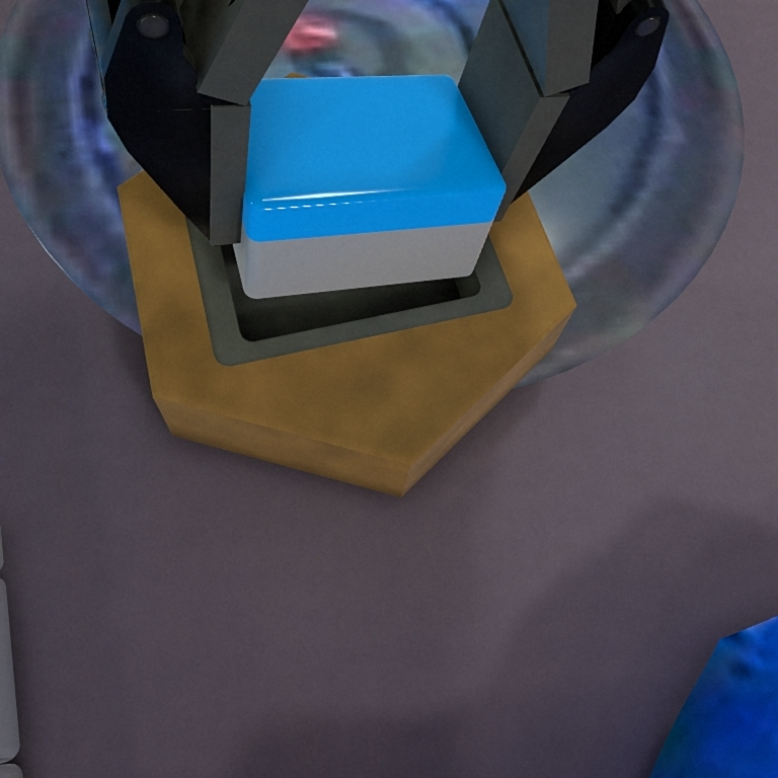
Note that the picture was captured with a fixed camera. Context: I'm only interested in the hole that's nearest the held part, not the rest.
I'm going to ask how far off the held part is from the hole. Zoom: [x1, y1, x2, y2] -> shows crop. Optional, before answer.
[160, 10, 610, 460]
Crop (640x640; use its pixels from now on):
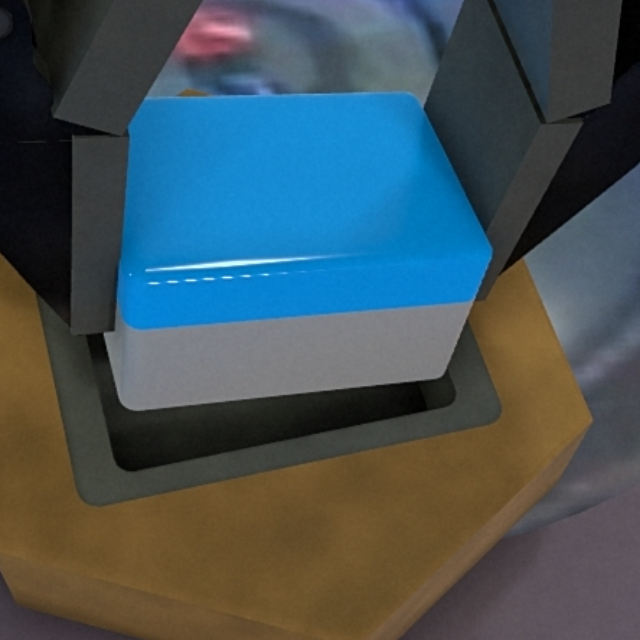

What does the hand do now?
Swing the held part's upper end 6° left and 8° towards the camera, pivoting on its lower end. Then push it straight in.

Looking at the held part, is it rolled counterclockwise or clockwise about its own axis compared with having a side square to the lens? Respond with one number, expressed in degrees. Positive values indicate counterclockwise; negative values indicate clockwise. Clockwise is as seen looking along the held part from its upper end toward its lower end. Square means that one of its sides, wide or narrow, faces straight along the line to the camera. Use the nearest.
+22

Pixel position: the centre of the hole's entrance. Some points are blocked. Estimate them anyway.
[262, 332]

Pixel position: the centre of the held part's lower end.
[262, 310]

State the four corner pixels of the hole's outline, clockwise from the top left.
[69, 263], [387, 209], [461, 404], [117, 475]

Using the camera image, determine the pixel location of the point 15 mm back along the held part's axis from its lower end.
[275, 238]

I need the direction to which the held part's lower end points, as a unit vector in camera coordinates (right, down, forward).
[-0.18, 0.53, 0.83]

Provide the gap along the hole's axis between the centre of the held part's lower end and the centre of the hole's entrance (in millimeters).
5.6

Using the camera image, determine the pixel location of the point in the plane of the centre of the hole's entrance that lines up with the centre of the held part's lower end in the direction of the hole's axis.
[261, 331]

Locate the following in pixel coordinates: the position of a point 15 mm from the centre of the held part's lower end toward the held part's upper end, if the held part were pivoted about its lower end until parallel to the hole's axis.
[264, 248]
